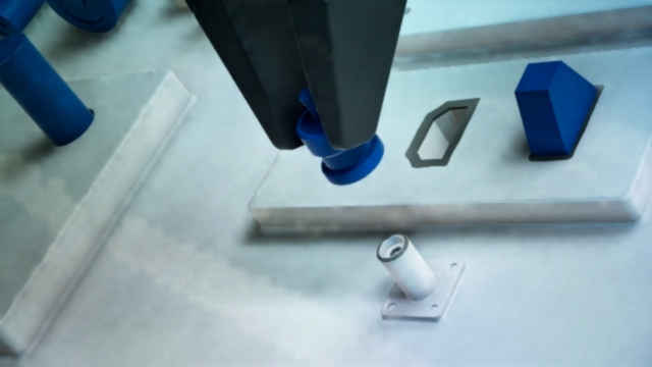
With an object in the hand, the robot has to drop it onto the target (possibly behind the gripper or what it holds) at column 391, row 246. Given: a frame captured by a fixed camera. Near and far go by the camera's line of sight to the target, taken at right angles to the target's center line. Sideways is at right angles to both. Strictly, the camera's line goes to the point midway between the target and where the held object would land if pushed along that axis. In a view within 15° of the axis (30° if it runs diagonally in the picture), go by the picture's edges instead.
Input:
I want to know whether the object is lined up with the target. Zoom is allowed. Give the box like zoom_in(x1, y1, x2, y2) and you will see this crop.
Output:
zoom_in(270, 30, 510, 270)
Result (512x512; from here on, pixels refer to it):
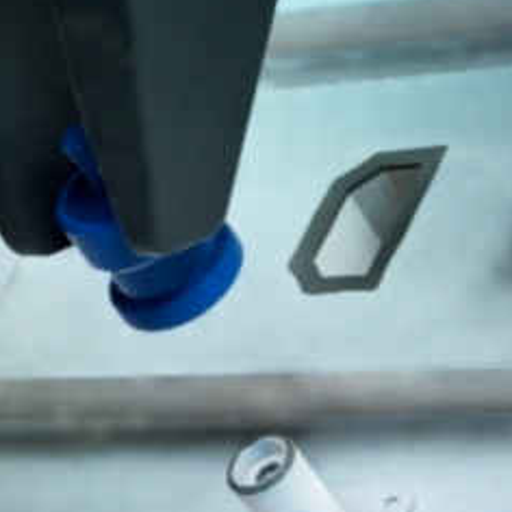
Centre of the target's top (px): [259, 461]
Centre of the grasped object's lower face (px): [183, 283]
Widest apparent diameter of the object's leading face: 141 px
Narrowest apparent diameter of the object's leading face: 77 px
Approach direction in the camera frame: [0.50, 0.67, 0.55]
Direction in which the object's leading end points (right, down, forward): [0.50, 0.67, 0.55]
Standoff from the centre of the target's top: 26.2 mm
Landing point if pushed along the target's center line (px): [302, 446]
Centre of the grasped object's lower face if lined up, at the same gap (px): [138, 300]

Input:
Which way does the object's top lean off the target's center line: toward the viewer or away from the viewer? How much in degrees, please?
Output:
0 degrees

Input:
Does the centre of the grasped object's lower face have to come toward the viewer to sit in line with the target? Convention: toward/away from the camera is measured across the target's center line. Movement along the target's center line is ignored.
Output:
No

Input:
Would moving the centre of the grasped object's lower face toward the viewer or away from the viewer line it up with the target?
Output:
Away
